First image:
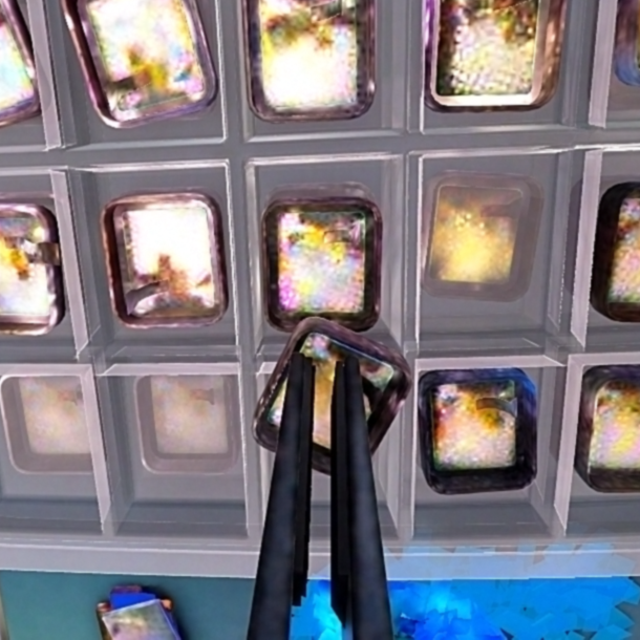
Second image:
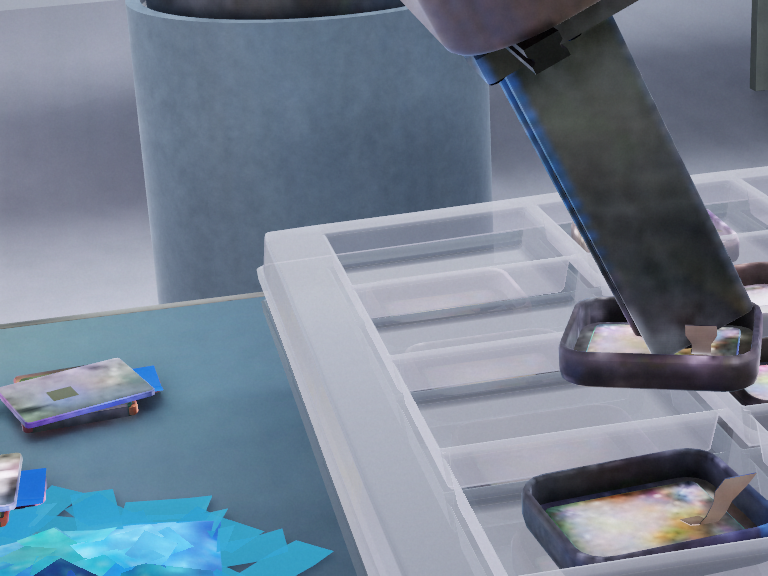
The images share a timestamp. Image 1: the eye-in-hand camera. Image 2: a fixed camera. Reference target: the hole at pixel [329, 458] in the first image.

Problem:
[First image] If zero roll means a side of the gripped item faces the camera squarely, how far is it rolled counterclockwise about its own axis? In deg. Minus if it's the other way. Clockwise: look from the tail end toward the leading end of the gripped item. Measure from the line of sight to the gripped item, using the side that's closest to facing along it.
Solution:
-27
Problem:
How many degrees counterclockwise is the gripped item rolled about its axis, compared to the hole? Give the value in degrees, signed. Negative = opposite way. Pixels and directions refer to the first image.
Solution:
-26
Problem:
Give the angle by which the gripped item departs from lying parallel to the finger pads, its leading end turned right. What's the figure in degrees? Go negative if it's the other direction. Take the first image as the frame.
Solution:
0
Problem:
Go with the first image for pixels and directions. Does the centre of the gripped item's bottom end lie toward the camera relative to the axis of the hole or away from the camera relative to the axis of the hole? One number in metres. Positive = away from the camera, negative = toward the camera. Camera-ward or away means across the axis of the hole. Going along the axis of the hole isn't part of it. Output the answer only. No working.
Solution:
-0.028
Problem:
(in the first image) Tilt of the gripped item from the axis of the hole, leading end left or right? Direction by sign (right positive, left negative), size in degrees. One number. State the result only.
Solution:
1
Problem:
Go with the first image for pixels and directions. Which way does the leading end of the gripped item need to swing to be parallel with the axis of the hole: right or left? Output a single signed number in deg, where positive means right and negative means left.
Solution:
-1
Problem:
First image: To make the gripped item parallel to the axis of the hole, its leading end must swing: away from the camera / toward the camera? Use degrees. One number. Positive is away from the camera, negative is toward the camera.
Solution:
0
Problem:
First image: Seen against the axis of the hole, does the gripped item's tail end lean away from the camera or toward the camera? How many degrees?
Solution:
0°
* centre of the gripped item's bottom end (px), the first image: (329, 389)
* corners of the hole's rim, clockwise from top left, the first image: (254, 371), (403, 371), (399, 539), (261, 537)
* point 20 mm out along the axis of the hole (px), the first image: (332, 508)
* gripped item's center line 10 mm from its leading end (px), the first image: (329, 409)
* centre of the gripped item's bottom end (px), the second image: (662, 360)
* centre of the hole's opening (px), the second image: (551, 384)
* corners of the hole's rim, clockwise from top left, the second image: (394, 362), (646, 329), (722, 407), (439, 447)
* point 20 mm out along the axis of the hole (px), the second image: (549, 306)
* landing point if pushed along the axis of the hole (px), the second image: (662, 369)
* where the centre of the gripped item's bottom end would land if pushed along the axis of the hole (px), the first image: (328, 385)
